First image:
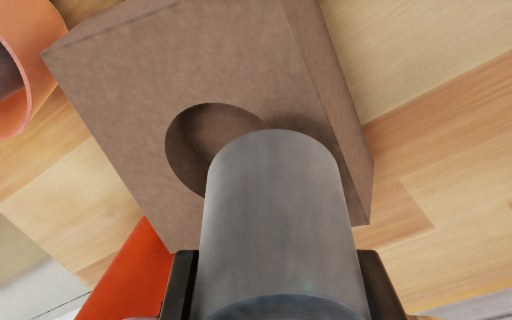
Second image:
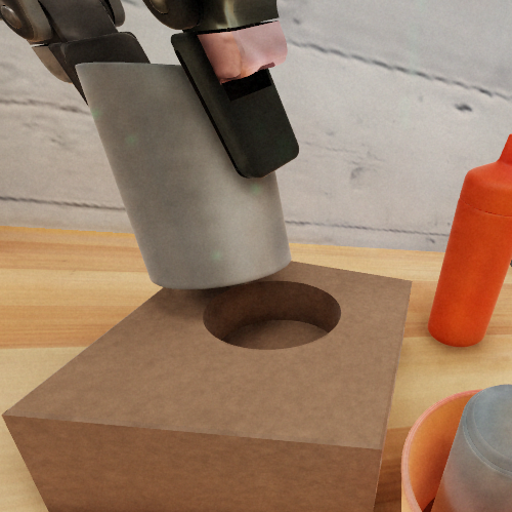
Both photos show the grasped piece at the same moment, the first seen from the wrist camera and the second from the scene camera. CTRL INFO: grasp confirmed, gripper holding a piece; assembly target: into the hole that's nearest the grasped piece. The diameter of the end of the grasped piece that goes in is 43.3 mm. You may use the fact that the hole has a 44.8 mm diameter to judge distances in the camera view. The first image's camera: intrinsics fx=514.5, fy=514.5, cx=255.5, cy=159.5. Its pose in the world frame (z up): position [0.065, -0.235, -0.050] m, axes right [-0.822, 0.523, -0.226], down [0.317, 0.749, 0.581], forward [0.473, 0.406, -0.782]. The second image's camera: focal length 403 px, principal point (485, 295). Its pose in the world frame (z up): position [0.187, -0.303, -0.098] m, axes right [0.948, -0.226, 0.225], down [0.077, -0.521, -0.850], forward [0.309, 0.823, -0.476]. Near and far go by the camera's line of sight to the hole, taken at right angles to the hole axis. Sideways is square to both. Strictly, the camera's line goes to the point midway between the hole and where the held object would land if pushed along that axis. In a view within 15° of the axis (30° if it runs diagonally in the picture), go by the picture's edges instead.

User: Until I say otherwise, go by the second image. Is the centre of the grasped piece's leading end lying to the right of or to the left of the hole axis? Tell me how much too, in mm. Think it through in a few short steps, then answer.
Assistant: Leading end at (226, 266), hole at (276, 311)
Gap along the axis ≈ 11.6 mm
Pushed straight in, it lands at (228, 294)
Its miss has a component of 46.9 px to the left
Scale that way ≈ 3.12 px/mm
Offset = 46.9 / 3.12 = 15.0 mm
=> 15.0 mm left
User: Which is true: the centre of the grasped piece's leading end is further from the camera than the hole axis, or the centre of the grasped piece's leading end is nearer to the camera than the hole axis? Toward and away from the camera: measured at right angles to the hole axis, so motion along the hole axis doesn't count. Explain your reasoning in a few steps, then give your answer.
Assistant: The second image: leading end at (226, 266), hole at (276, 311)
The first image: leading end at (273, 182), hole at (224, 157)
Let g be the gap along the axis, d the offset away from the second image's camera, and s the offset to the right in the second image
s ≈ -15.0 mm
In the second image it looks 16.6 mm out along the axis: 0.83 g + 0.55 d + 0.03 s = 16.6
In the first image it looks 17.8 mm across the axis (right is positive): 0.93 d - 0.36 s = 17.8
Solving: g = 11.7 mm, d = 13.3 mm
=> further
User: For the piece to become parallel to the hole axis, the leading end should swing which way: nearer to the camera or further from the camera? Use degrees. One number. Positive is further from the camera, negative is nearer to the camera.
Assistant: 11
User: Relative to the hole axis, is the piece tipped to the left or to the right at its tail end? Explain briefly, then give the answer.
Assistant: Leading end at (226, 266)
50 mm back along its center line: (185, 114)
If it were straight, that would be at (212, 119)
The difference has a component of 29.3 px to the left
At about 4.04 px/mm, that's 29.3 / 4.04 = 7.3 mm
Its tail end leans asin(7.3 / 50) = 8° that way, so its leading end points to the right
=> left
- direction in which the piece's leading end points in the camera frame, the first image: [-0.01, -0.61, 0.79]
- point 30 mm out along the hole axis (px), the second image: (274, 236)
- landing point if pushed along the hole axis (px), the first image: (279, 161)
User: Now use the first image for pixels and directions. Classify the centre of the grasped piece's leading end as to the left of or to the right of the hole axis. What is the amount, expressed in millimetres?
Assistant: 18.5 mm right
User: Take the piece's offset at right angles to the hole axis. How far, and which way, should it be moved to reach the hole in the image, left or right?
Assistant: 18.5 mm left
